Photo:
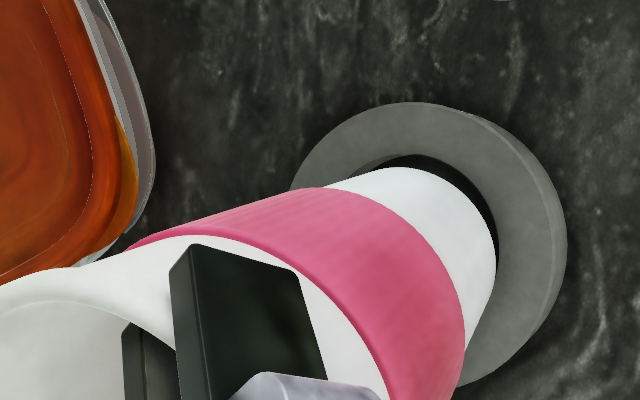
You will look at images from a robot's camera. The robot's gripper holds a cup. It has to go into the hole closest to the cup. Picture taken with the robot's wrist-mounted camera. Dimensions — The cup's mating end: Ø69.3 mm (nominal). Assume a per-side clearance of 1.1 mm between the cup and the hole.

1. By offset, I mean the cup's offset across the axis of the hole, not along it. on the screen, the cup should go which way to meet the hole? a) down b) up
b

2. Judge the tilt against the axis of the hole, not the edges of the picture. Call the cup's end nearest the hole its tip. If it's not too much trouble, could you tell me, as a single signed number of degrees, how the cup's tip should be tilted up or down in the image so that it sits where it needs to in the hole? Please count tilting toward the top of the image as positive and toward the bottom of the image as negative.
-11°

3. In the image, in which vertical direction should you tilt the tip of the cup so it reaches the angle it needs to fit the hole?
Down

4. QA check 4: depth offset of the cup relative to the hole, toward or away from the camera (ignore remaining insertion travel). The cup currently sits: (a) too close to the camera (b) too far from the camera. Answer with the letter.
a
